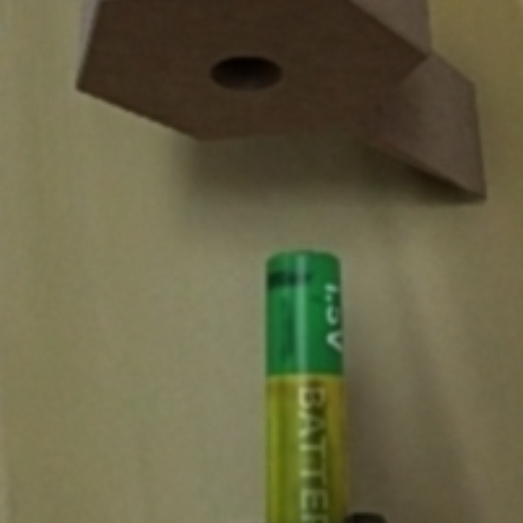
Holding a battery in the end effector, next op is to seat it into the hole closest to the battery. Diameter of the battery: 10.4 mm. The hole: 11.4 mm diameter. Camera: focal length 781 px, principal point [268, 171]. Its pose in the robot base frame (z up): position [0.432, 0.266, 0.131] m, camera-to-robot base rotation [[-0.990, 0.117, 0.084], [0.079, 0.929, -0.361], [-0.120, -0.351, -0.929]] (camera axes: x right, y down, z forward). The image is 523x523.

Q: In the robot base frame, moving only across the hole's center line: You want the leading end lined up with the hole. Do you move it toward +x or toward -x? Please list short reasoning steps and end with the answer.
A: Move to the right ≈ -7.9 mm, along [-0.99, 0.07, -0.11]
Move away from the viewer ≈ 2.2 mm, along [0.11, -0.01, -0.99]
x: -7.9 × -0.99 + 2.2 × 0.11 = 8.1 mm
=> +x
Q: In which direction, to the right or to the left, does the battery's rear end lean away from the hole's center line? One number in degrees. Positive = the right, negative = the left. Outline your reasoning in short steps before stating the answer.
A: Leading end at [302, 258]
30 mm back along its center line: [307, 493]
If it were straight, that would be at [308, 493]
The difference has a component of 1.2 px to the left
At about 8.04 px/mm, that's 1.2 / 8.04 = 0.1 mm
Its rear end leans asin(0.1 / 30) = 0° that way
=> 0
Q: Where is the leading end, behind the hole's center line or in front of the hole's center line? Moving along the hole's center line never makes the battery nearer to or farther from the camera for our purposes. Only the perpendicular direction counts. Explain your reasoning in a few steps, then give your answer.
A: Leading end at [302, 258], hole at [246, 74]
Gap along the axis ≈ 29.8 mm
Pushed straight in, it lands at [298, 66]
Its miss has a component of 7.0 px toward the viewer
Scale that way ≈ 3.11 px/mm
Offset = 7.0 / 3.11 = 2.3 mm
=> In front
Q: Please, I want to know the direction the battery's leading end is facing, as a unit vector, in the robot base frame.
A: [-0.08, -1.00, 0.01]
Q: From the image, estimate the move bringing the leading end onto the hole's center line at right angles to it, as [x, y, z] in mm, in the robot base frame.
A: [8.1, -0.6, -1.4]
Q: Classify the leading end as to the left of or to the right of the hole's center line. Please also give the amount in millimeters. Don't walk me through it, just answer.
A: Right, 7.9 mm
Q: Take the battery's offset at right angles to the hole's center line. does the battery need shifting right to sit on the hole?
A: no
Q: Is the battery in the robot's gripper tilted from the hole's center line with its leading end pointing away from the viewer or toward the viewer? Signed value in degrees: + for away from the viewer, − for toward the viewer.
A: -1
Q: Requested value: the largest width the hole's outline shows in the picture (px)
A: 74 px
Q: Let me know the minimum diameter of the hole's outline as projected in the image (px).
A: 35 px
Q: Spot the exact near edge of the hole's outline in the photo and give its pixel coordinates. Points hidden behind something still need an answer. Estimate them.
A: [244, 56]
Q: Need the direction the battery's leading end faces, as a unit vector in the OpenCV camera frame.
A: [0.00, -0.94, 0.34]
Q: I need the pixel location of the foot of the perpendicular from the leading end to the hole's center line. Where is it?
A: [245, 263]
